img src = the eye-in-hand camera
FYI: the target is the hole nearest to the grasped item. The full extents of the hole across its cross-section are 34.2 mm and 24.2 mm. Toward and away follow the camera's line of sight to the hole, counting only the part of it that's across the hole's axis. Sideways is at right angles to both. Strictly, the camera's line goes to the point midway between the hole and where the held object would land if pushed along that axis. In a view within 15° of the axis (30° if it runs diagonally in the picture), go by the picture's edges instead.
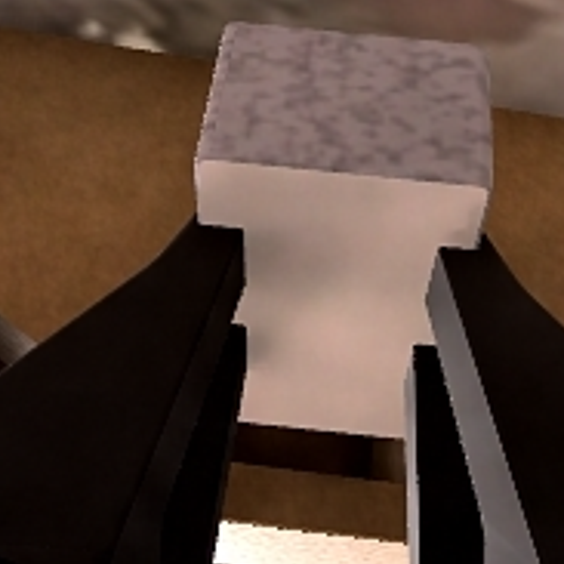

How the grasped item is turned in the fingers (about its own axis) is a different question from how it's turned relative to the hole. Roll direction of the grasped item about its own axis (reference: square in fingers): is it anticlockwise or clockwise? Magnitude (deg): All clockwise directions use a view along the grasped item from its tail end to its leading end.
1.3 degrees clockwise

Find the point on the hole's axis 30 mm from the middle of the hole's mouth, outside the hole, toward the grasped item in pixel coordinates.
(343, 332)

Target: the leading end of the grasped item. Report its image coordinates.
(323, 366)

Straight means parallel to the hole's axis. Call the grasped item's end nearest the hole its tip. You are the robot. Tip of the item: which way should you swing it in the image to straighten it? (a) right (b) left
b

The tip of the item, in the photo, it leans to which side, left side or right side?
right

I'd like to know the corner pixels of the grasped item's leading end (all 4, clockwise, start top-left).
(232, 298), (426, 318), (424, 442), (211, 420)

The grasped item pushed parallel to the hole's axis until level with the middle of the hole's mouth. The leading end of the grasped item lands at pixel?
(310, 390)

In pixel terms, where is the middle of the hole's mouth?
(309, 391)

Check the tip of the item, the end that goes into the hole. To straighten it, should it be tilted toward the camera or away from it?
Away from it

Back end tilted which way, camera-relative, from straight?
Away from the camera.

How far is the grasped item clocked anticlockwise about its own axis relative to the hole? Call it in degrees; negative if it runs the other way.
-1.2

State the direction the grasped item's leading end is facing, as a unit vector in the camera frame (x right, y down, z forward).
[-0.05, 0.68, 0.73]
